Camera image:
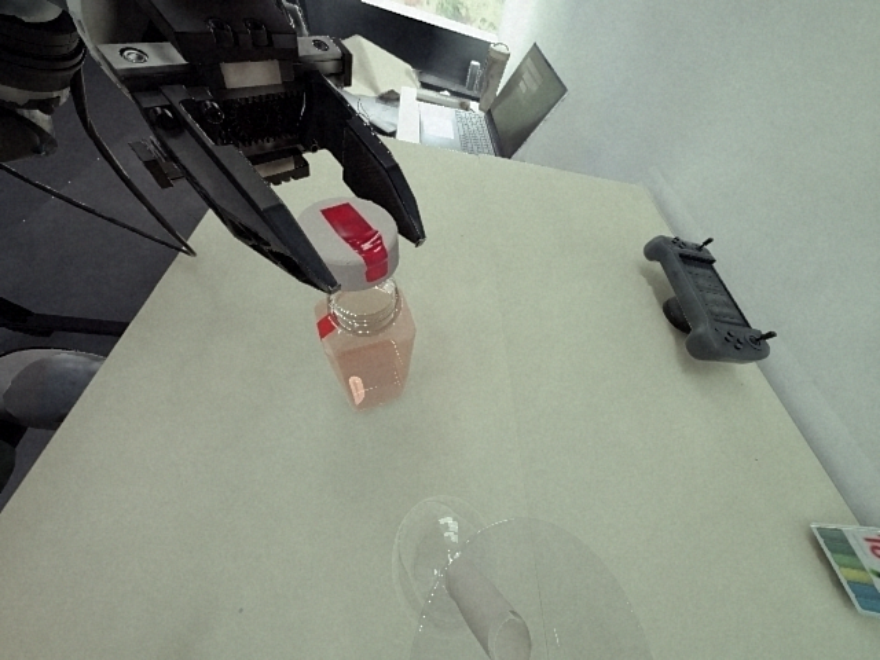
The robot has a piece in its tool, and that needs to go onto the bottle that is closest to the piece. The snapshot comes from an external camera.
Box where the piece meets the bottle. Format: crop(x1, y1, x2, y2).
crop(240, 160, 430, 350)
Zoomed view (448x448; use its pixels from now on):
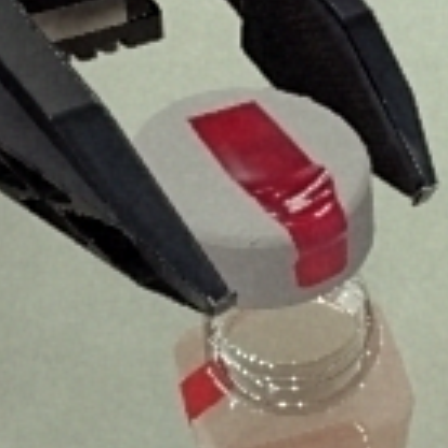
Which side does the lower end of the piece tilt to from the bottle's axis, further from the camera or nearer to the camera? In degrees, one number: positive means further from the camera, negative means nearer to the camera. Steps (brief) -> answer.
Lower end at (263, 223)
10 mm back along its center line: (256, 179)
If it were straight, that would be at (257, 180)
The difference has a component of 0.6 px further from the camera
At about 4.19 px/mm, that's 0.6 / 4.19 = 0.1 mm
Its top leans asin(0.1 / 10) = 1° that way, so its lower end points nearer to the camera
Answer: -1
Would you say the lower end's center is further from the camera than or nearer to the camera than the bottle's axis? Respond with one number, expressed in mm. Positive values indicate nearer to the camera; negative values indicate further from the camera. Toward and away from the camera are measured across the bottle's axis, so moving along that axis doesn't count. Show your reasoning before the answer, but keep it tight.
Lower end at (263, 223), bottle at (289, 299)
Gap along the axis ≈ 24.2 mm
Pushed straight on, it lands at (275, 304)
Its miss has a component of 3.7 px nearer to the camera
Scale that way ≈ 3.67 px/mm
Offset = 3.7 / 3.67 = 1.0 mm
Answer: 1.0
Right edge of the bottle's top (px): (371, 293)
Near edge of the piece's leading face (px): (273, 310)
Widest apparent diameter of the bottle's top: 169 px
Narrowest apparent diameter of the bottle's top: 128 px
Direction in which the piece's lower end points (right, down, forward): [-0.17, 0.50, 0.85]
